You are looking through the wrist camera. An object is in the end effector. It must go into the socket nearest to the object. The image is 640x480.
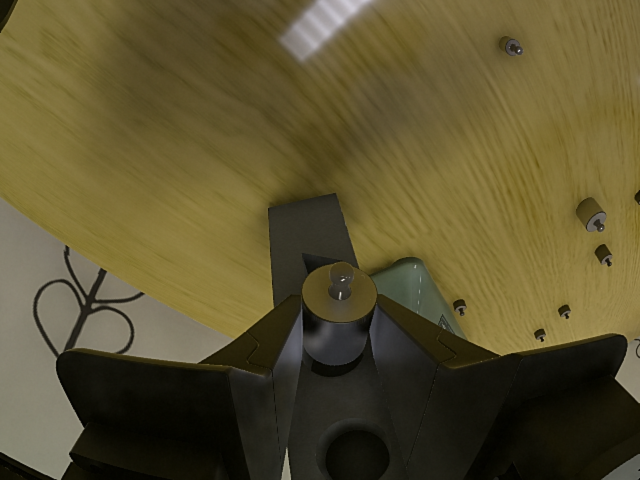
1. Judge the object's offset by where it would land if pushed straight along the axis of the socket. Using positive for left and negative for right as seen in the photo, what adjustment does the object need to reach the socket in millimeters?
+1.5 mm

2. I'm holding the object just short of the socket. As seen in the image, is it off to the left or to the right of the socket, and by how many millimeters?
To the right, 1.5 mm

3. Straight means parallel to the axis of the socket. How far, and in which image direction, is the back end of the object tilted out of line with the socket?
11.3° to the right

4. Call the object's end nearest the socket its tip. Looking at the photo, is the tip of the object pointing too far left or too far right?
It's pointing too far left.

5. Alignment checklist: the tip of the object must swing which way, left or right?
right
